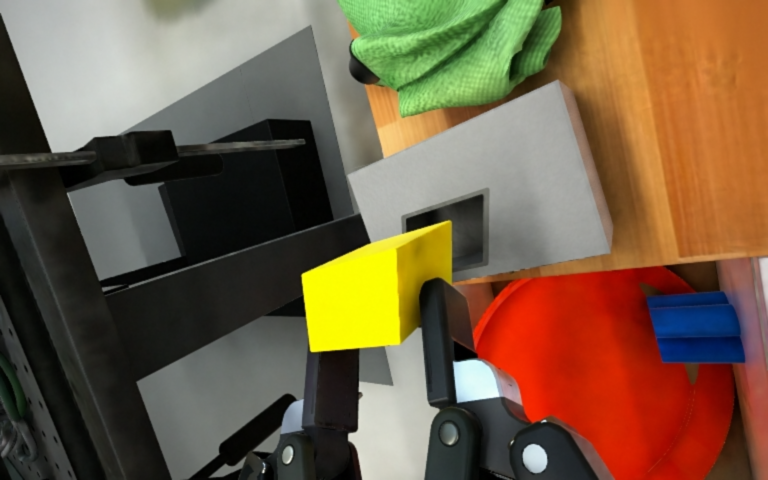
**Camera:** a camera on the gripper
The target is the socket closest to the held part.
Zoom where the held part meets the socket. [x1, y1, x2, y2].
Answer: [310, 150, 510, 350]
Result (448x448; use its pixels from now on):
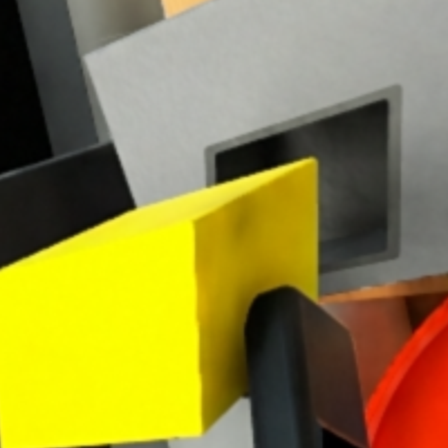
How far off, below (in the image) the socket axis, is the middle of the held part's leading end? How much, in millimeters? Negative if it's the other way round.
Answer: 3.6
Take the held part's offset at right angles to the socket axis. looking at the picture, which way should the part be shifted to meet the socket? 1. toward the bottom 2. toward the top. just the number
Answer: 2
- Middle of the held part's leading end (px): (221, 264)
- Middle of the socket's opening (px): (297, 200)
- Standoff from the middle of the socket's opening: 32.8 mm
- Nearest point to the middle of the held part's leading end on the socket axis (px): (223, 245)
